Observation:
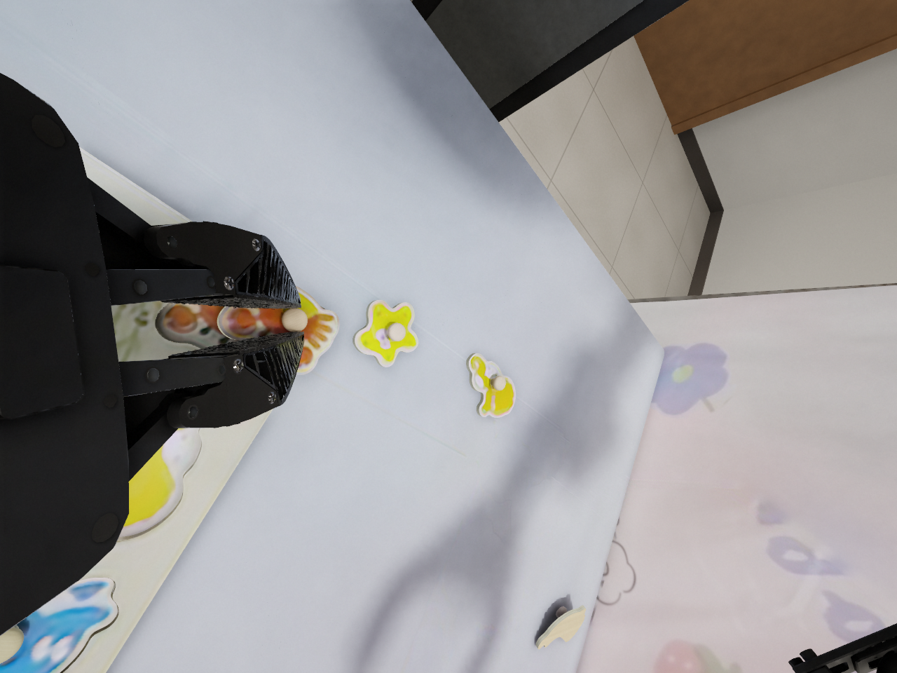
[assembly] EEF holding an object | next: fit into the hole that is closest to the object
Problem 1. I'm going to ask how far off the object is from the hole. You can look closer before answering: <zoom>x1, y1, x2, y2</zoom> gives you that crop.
<zoom>20, 80, 420, 480</zoom>
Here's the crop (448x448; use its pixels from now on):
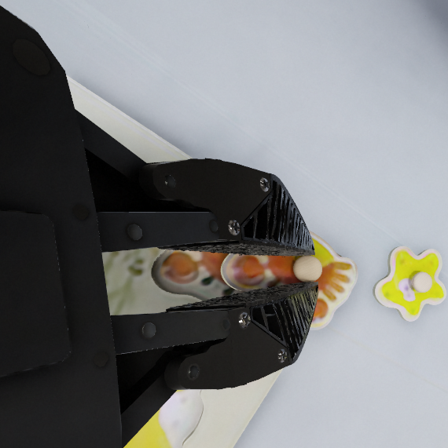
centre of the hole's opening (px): (236, 272)
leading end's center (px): (294, 271)
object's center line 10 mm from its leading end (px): (302, 271)
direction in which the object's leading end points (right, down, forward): [-0.69, -0.02, 0.72]
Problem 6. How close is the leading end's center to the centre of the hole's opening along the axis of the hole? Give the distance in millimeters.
Can't tell exactly from nearly end-on: about 0 to 21 mm. A side view would settle it.
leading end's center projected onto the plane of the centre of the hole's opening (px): (289, 271)
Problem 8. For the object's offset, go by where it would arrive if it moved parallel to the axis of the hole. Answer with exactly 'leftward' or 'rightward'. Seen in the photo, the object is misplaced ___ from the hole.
rightward
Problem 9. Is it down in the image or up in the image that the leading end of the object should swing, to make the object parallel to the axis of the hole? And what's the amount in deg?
0 degrees
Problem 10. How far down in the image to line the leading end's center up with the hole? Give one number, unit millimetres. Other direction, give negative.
0.4
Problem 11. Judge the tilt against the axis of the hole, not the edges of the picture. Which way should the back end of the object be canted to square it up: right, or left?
It should be canted left.
